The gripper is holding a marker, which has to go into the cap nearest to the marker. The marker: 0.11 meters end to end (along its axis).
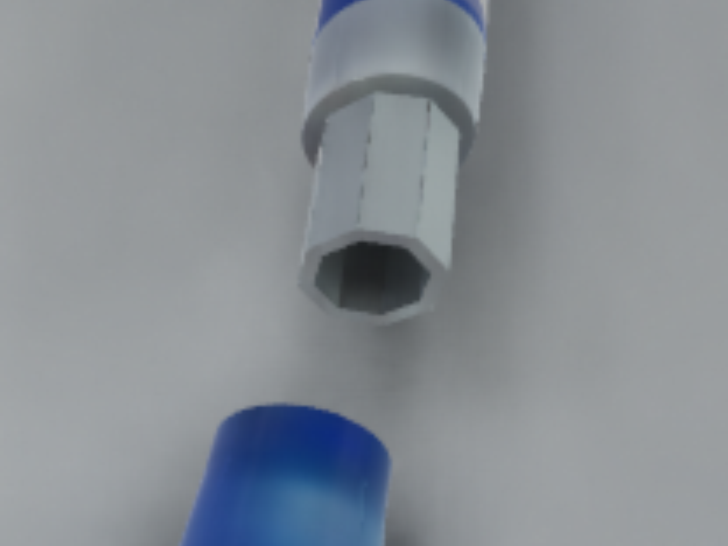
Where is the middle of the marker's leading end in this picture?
(370, 279)

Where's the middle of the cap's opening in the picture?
(300, 455)

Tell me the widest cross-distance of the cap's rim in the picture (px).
163

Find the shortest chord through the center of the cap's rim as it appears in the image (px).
84

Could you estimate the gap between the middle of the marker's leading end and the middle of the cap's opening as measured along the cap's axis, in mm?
13.4

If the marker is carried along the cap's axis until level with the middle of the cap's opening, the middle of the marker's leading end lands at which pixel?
(348, 397)

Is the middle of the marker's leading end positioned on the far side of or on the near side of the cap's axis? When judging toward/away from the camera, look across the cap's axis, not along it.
near side

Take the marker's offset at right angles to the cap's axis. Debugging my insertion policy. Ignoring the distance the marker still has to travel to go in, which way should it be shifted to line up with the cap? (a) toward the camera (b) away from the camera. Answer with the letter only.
b

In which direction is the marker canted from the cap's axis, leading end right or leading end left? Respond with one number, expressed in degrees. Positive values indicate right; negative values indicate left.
3

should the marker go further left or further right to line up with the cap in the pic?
further left

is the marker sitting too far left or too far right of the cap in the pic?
too far right
